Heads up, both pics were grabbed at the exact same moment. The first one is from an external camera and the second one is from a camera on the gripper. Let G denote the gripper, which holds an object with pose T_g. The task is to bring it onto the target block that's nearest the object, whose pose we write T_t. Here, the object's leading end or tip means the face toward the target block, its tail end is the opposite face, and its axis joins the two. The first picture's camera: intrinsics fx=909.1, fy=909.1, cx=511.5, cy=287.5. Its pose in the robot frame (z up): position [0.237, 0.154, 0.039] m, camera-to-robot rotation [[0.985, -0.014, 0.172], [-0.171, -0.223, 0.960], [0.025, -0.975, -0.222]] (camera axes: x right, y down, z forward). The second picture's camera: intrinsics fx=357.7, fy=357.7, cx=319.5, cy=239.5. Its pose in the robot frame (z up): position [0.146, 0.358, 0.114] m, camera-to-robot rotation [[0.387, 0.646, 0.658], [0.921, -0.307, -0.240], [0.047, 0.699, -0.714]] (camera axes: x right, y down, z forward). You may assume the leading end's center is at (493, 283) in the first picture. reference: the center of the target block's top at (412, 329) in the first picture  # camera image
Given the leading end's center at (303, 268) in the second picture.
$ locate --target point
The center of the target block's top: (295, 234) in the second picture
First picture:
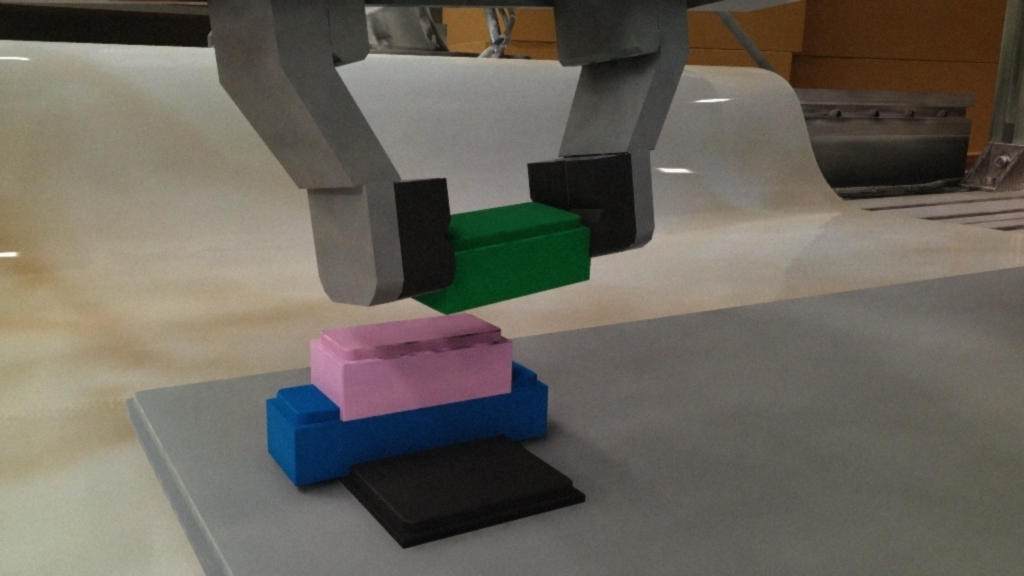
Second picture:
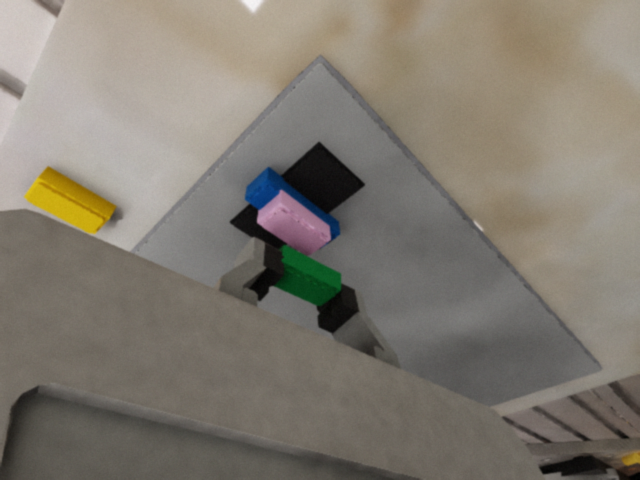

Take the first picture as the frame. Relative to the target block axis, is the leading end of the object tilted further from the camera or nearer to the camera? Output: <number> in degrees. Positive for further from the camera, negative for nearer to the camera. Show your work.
If it were straight, the object would be seen about 77° from end-on
It's seen about 71° from end-on
Its tail end leans 77 - 71 = 6° nearer to the camera, so its leading end points further from the camera
Answer: 6

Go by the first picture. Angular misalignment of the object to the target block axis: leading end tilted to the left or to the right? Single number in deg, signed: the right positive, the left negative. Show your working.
Leading end at (493, 283)
10 mm back along its center line: (494, 228)
If it were straight, that would be at (494, 227)
The difference has a component of 0.5 px to the right
At about 5.83 px/mm, that's 0.5 / 5.83 = 0.1 mm
Its tail end leans asin(0.1 / 10) = 1° that way, so its leading end points to the left
Answer: -1

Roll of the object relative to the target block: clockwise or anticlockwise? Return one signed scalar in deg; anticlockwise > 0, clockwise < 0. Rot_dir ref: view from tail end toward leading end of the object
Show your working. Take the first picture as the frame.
Across its leading end, its midline runs from (417, 301) to (559, 268)
Matched to the target block, that would run from (408, 296) to (569, 272)
So it's rolled about 10° anticlockwise
Answer: 10

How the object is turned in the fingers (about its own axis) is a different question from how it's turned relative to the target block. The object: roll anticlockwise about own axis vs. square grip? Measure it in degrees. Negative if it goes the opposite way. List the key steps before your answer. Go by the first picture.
Across its leading end, its midline runs from (417, 301) to (559, 268)
Square in the fingers, that would run from (416, 300) to (560, 269)
So it's rolled about 1° anticlockwise
Answer: 1
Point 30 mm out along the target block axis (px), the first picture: (412, 158)
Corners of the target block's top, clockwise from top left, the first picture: (316, 329), (468, 311), (505, 329), (345, 351)
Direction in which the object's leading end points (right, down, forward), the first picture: [-0.04, 0.95, 0.32]
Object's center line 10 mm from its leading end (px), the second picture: (302, 285)
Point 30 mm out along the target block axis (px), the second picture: (294, 286)
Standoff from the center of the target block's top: 8.6 mm
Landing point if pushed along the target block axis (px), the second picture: (303, 254)
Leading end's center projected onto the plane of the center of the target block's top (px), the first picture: (492, 331)

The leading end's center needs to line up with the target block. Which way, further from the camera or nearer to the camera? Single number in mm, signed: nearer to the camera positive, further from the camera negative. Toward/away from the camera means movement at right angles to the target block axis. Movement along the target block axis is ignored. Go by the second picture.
13.4

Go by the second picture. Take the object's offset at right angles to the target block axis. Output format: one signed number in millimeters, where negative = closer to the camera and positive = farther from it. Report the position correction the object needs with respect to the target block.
-13.4
